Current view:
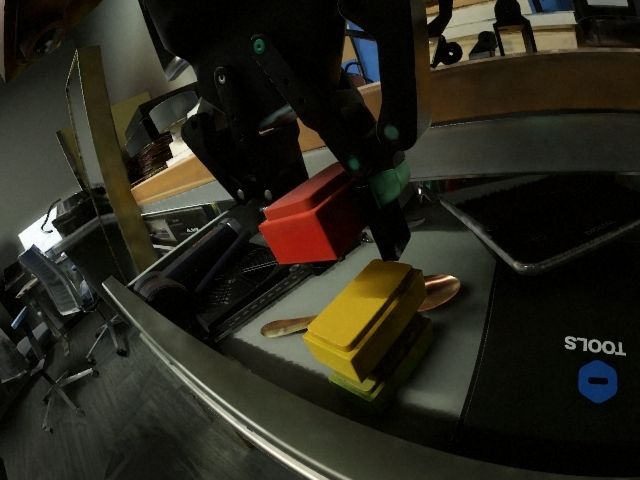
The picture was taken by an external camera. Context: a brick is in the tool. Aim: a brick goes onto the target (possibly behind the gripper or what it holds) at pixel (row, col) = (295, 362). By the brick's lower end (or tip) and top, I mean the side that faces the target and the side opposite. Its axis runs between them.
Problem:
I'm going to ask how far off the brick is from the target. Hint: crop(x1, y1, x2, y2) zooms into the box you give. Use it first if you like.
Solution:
crop(170, 90, 470, 390)
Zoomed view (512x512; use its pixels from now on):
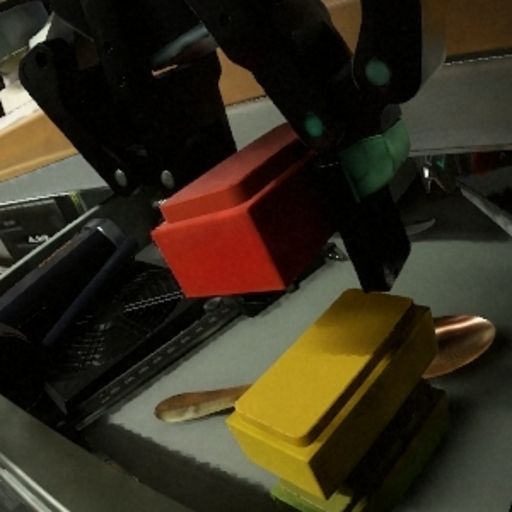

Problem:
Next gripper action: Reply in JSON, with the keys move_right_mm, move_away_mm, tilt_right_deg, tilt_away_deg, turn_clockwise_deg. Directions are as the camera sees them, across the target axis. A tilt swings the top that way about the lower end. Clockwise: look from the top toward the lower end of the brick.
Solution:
{"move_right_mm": -3.8, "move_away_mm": -9.9, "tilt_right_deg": 5, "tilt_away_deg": -6, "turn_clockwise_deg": 11}

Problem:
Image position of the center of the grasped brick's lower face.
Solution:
(298, 227)

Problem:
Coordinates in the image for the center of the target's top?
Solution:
(328, 351)

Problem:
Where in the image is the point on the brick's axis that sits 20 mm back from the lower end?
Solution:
(267, 160)

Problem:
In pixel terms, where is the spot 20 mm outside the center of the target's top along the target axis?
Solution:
(308, 296)

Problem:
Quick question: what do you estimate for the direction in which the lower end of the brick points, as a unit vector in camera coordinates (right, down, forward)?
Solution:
[0.42, 0.85, 0.32]

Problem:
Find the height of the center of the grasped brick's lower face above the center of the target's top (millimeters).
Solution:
35 mm

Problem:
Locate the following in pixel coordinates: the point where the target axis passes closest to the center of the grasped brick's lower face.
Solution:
(290, 247)

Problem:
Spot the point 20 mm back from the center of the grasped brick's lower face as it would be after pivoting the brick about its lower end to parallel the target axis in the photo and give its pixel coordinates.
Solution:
(273, 159)

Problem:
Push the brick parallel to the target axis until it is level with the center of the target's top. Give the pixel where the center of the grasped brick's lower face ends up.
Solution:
(333, 327)
